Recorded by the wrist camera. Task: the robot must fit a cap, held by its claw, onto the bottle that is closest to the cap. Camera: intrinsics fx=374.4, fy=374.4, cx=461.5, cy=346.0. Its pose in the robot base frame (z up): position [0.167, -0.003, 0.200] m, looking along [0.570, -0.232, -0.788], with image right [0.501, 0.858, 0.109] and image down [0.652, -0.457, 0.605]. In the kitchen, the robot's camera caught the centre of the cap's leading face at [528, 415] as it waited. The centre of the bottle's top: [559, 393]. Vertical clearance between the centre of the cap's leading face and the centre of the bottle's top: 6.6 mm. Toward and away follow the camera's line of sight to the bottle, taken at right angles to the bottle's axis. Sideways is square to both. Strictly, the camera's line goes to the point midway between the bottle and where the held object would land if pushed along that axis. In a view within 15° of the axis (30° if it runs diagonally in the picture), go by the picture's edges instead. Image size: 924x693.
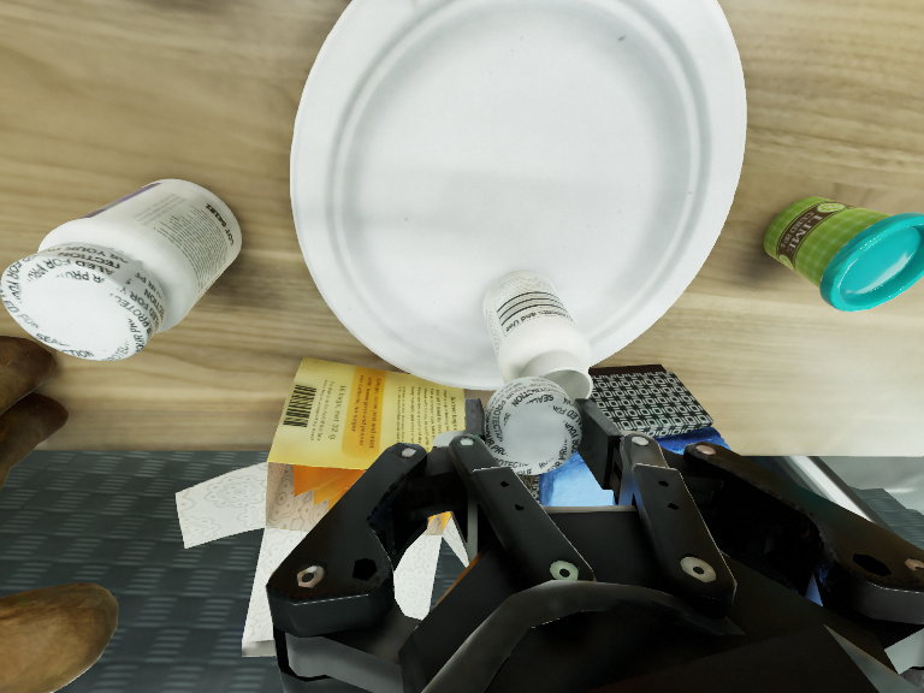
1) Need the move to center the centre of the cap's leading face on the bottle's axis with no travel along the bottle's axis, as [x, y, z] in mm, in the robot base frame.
[3.2, 15.9, 0.0]

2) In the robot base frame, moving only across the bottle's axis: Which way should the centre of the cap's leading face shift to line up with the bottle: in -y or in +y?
+y

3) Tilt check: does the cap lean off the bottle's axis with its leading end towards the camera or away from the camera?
Away

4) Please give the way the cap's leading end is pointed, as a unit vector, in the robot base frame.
[0.33, -0.08, -0.94]

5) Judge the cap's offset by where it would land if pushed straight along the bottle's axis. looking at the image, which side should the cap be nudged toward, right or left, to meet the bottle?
right

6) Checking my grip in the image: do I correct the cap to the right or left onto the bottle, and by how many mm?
Right, 16 mm

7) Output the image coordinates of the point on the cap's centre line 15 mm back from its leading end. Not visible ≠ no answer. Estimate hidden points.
[534, 433]

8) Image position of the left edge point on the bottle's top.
[525, 405]

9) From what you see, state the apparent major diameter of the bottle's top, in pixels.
71 px

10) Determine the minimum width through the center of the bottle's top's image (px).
46 px

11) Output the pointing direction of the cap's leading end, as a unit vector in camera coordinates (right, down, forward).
[0.00, -0.32, 0.95]

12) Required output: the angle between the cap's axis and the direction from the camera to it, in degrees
30°

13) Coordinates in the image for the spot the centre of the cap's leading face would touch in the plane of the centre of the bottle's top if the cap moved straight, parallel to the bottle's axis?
[524, 404]

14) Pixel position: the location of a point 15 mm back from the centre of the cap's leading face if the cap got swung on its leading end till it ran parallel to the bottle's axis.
[537, 442]
